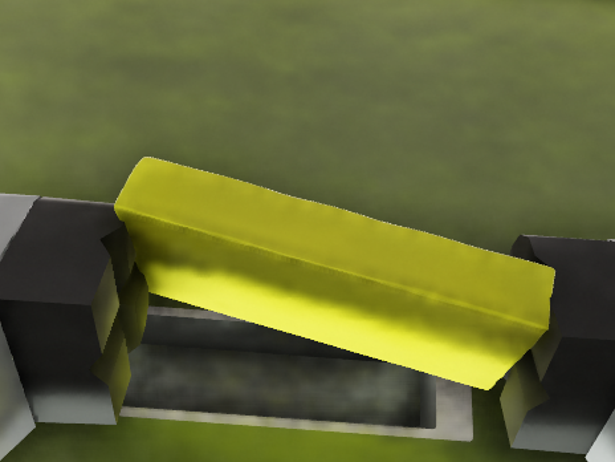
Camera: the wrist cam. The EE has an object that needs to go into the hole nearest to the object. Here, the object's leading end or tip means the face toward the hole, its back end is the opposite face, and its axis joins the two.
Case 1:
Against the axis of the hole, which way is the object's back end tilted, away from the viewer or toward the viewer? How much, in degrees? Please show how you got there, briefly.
If it were straight, the object would be seen about 24° from end-on
It's seen about 24° from end-on
Its back end leans 24 - 24 = 0°
Answer: 0 degrees
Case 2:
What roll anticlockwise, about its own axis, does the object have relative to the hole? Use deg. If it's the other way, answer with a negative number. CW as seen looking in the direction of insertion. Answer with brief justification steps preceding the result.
Across its leading end, its midline runs from (156, 267) to (494, 365)
Matched to the hole, that would run from (145, 301) to (496, 330)
So it's rolled about 12° clockwise
Answer: -12
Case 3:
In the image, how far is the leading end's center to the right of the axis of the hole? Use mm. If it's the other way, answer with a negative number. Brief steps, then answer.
Leading end at (322, 315), hole at (251, 367)
Gap along the axis ≈ 10.1 mm
Pushed straight in, it lands at (318, 346)
Its miss has a component of 66.5 px to the right
Scale that way ≈ 7.49 px/mm
Offset = 66.5 / 7.49 = 8.9 mm
Answer: 8.9
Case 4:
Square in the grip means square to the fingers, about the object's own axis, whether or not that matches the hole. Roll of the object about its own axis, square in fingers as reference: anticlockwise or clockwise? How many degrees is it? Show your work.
Across its leading end, its midline runs from (156, 267) to (494, 365)
Square in the fingers, that would run from (144, 303) to (496, 327)
So it's rolled about 13° clockwise
Answer: 13 degrees clockwise
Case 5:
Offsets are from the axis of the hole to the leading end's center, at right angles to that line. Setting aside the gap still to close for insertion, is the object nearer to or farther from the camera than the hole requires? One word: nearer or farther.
farther
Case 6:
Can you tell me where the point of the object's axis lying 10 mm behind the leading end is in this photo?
(328, 279)
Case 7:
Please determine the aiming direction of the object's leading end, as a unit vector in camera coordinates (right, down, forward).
[-0.07, 0.46, 0.88]
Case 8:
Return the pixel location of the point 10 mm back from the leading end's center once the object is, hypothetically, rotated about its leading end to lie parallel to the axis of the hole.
(327, 278)
